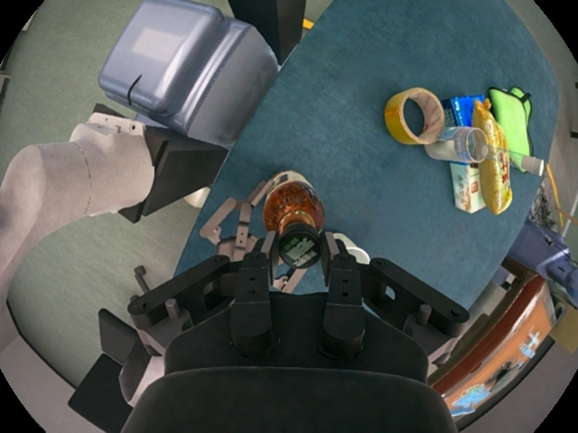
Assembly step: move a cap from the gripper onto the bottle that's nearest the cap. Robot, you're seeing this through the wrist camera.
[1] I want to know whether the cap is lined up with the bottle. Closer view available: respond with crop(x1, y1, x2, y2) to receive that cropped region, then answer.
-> crop(250, 200, 350, 300)
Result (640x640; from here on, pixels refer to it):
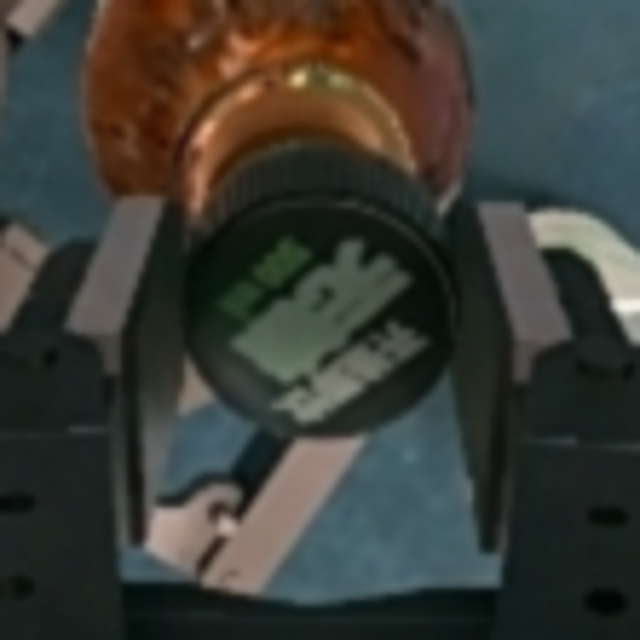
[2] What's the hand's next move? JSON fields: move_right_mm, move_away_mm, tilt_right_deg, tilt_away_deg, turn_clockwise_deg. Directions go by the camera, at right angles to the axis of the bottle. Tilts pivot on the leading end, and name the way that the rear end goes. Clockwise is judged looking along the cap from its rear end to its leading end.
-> {"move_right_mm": -1.7, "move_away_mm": -0.4, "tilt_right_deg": 4, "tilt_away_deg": 0, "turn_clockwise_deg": 0}
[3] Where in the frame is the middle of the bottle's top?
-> (299, 218)
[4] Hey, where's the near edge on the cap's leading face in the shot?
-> (303, 139)
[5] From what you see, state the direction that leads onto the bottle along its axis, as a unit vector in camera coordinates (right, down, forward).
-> [-0.01, -0.28, 0.96]
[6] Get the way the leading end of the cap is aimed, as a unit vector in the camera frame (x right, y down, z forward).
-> [0.06, -0.29, 0.95]
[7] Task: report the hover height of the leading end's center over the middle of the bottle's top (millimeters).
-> 14
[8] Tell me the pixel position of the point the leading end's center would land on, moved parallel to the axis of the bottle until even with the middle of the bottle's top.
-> (313, 219)
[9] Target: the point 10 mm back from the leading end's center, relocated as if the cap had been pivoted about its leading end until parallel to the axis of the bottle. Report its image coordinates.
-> (324, 297)
